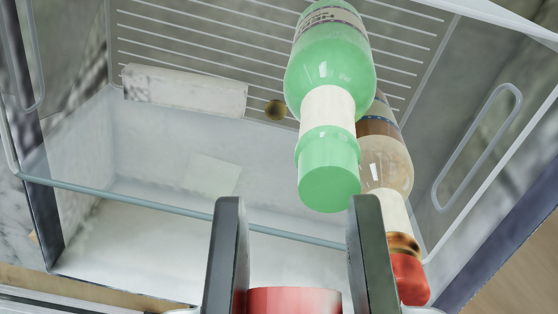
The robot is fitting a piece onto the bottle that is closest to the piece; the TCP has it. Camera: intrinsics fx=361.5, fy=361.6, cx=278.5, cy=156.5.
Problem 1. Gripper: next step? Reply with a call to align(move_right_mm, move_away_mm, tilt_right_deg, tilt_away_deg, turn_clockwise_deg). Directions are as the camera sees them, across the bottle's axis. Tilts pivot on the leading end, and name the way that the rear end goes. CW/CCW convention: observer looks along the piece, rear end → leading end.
align(10.6, -2.0, 0, -29, 0)
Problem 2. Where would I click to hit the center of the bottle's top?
(329, 190)
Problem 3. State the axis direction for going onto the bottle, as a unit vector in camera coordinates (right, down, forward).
[0.07, -0.58, 0.81]
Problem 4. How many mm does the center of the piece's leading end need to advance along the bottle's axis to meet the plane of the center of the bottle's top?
37.7 mm
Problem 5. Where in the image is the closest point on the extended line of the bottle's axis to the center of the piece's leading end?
(335, 287)
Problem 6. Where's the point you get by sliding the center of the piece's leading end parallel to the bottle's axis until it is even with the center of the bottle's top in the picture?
(297, 195)
